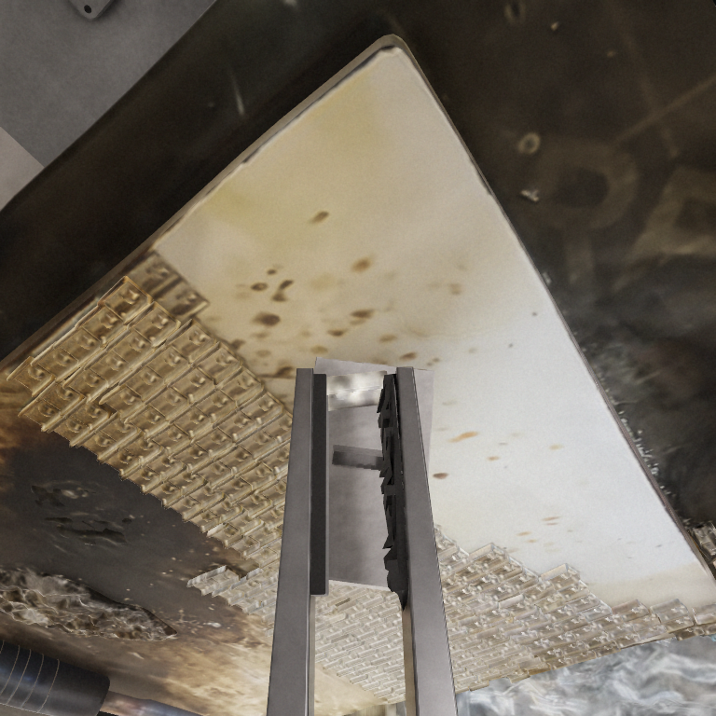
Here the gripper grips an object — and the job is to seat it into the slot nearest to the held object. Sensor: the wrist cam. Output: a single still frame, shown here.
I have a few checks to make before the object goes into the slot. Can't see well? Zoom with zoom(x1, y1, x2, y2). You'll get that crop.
zoom(270, 330, 420, 480)
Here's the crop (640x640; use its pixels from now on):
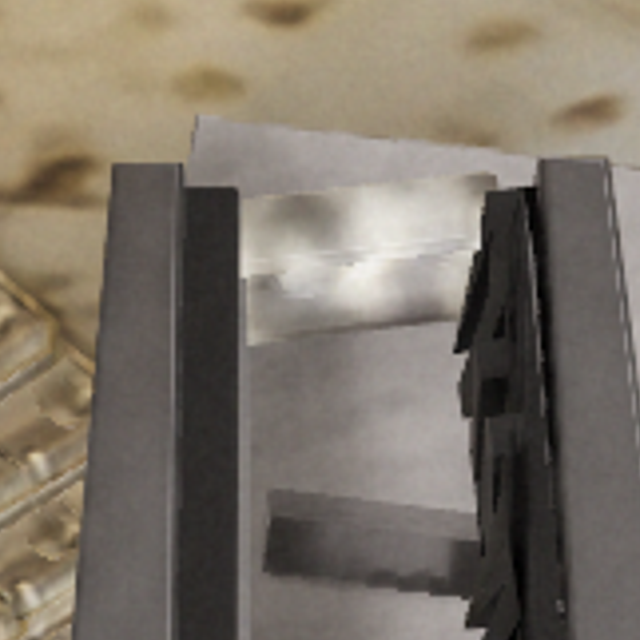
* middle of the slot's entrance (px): (381, 544)
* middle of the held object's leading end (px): (359, 300)
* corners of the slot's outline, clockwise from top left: (267, 487), (506, 516), (497, 602), (255, 572)
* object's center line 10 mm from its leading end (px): (361, 238)
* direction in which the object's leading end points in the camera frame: [-0.02, 0.42, 0.91]
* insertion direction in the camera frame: [-0.02, 0.42, 0.91]
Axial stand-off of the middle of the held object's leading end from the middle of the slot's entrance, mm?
Unclear when looking along the axis: roughly 21 to 39 mm. A side view would help.
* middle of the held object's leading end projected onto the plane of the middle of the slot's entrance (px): (351, 459)
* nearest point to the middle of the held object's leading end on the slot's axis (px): (395, 401)
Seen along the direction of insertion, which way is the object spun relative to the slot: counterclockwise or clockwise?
It's spun counterclockwise.
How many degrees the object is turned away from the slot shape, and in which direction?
14.4° counterclockwise
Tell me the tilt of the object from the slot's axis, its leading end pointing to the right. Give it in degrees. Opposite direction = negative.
0.3
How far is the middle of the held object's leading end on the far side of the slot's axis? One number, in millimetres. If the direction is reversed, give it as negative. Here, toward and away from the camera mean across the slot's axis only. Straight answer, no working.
6.2
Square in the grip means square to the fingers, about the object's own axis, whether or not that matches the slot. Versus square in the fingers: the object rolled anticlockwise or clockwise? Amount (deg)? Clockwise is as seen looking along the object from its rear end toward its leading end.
6.4° anticlockwise
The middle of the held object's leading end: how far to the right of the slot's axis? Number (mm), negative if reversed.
-2.6
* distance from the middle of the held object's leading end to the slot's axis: 6.7 mm
